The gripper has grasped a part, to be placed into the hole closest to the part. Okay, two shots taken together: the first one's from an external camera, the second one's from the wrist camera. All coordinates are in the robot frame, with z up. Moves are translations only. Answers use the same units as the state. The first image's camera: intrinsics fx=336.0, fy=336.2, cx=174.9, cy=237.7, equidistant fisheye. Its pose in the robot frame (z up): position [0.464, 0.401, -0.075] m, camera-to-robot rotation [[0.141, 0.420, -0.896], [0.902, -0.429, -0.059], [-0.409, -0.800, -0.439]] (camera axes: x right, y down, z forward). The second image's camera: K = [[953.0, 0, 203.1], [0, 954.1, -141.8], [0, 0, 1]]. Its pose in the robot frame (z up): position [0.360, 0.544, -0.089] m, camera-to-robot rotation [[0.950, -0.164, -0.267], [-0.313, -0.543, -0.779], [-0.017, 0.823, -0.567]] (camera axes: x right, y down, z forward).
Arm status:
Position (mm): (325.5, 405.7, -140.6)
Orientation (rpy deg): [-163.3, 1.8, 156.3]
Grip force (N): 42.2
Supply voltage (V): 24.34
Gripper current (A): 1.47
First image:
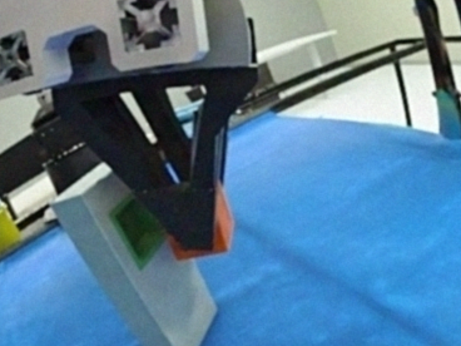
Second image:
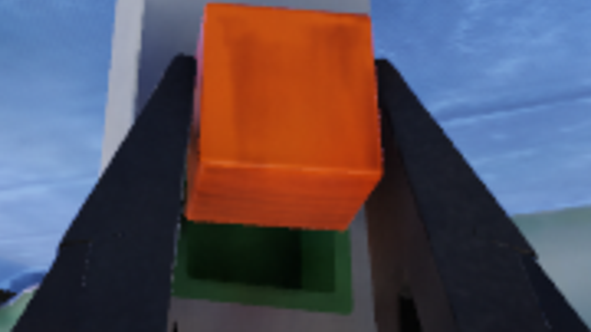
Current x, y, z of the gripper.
(325.5, 405.7, -140.6)
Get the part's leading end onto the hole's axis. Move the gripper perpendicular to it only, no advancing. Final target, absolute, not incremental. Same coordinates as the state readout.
(329.1, 403.1, -135.4)
